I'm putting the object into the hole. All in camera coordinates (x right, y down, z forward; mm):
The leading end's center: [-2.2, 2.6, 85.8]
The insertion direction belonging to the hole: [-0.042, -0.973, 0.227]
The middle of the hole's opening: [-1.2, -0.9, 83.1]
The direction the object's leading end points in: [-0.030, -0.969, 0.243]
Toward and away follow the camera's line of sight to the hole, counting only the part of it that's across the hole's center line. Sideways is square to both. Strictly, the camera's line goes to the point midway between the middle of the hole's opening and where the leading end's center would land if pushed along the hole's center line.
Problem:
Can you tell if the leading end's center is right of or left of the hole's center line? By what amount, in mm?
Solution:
1 mm left
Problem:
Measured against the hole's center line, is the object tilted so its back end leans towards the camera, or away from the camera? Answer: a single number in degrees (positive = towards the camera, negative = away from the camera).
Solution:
1
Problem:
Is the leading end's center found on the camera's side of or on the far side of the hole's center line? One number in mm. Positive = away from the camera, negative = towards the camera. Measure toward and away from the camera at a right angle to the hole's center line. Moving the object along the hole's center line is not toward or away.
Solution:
3
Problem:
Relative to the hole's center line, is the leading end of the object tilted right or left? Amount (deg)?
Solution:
1° right
